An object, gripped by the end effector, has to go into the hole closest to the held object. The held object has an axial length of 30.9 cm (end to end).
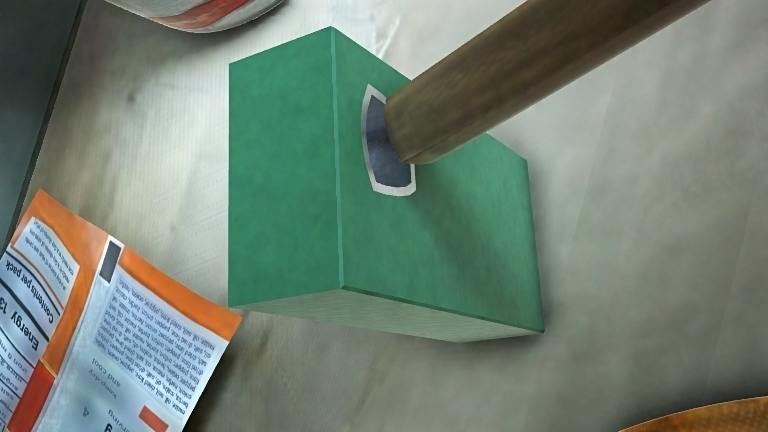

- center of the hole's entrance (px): (389, 145)
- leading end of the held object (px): (406, 135)
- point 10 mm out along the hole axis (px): (433, 133)
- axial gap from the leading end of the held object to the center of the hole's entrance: 2.7 mm
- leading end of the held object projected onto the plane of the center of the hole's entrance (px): (394, 139)

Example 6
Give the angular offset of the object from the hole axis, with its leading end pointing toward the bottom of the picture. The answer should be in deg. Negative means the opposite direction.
14

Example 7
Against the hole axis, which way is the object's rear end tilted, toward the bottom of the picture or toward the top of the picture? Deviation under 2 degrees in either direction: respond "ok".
up

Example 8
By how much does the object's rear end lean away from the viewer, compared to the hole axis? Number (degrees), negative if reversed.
-6

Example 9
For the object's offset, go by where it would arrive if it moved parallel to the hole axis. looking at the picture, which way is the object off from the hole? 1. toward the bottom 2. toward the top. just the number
2

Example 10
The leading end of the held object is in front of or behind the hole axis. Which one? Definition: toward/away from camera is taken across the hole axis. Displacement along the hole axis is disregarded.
behind

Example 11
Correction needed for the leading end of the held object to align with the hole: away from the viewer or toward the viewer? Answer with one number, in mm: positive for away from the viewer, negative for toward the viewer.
-2.9
